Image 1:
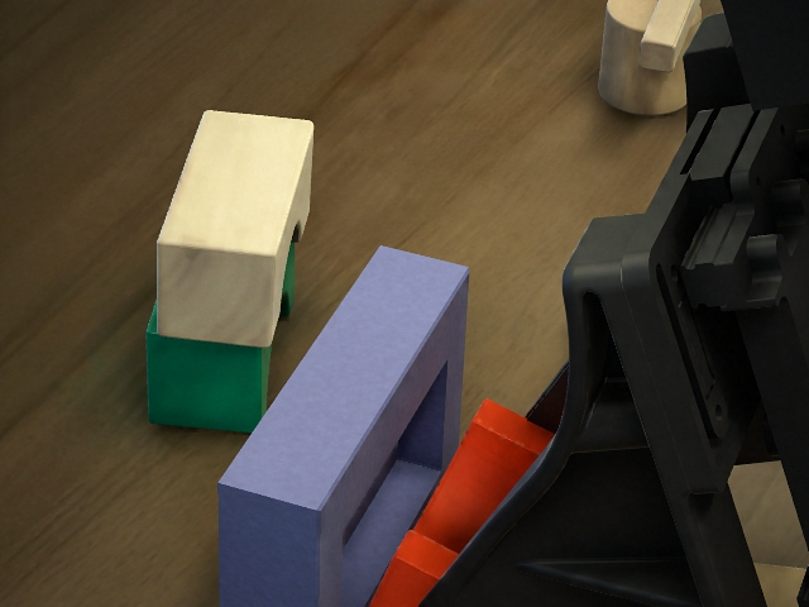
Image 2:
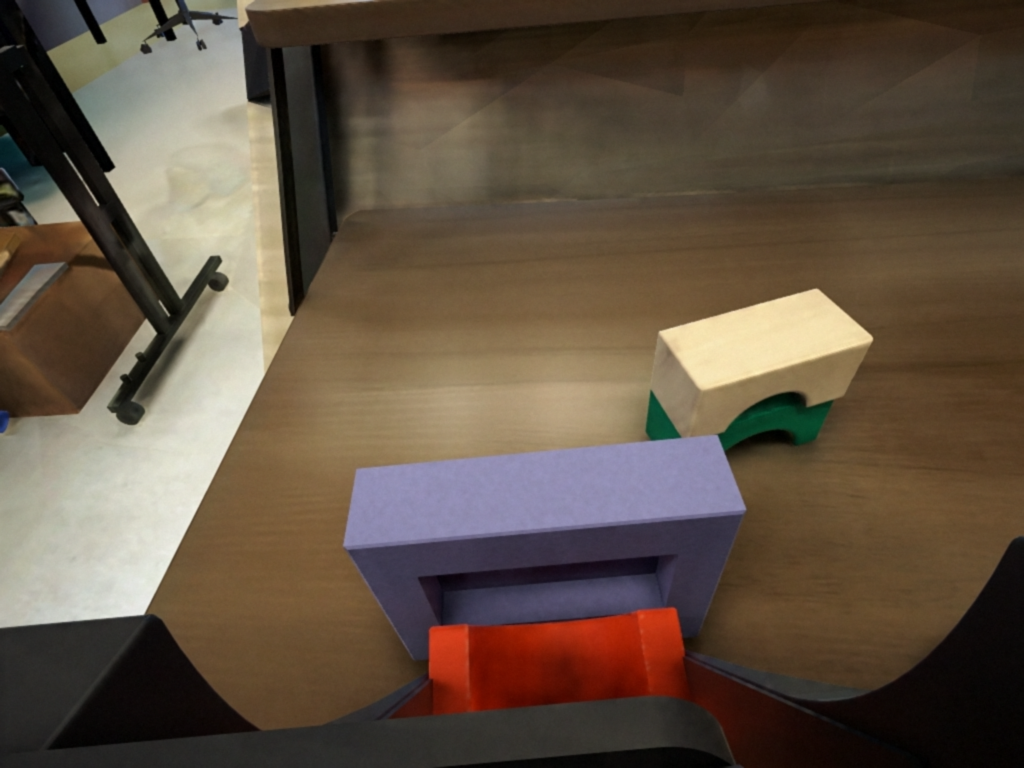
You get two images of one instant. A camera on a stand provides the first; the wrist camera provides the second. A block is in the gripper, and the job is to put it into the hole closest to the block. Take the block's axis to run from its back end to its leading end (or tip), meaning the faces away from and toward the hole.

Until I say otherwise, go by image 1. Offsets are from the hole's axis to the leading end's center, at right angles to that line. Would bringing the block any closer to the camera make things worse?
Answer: No
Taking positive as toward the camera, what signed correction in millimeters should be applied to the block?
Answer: +1.3 mm
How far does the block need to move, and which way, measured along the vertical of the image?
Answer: 1.7 mm toward the top
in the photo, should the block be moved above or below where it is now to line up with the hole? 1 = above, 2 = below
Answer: 1
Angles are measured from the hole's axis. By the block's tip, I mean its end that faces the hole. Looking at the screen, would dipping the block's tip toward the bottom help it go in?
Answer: Yes
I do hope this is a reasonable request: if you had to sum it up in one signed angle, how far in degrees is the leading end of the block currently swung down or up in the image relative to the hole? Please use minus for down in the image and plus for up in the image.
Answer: +13°
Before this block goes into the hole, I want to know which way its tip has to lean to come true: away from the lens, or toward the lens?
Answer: Away from the lens
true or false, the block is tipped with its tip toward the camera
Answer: true
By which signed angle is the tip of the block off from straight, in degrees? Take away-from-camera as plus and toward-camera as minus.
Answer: -11°
